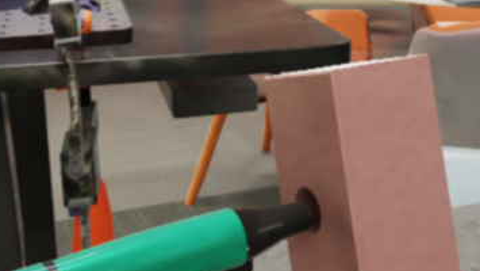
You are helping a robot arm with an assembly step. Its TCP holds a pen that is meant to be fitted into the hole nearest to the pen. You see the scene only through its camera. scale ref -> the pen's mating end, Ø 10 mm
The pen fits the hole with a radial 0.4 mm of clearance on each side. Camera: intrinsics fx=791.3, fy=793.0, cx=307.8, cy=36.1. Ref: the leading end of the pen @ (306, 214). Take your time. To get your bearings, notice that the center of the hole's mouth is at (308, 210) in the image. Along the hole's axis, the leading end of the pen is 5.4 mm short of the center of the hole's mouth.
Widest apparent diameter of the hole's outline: 48 px
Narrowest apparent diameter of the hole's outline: 23 px
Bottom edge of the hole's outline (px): (314, 234)
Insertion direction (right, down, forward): [0.84, -0.11, 0.53]
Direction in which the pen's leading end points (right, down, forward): [0.83, -0.13, 0.54]
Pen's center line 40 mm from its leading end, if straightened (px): (126, 264)
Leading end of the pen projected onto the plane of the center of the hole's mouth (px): (326, 209)
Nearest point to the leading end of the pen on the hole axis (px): (287, 216)

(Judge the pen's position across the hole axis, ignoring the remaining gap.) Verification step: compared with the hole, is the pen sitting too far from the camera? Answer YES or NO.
NO
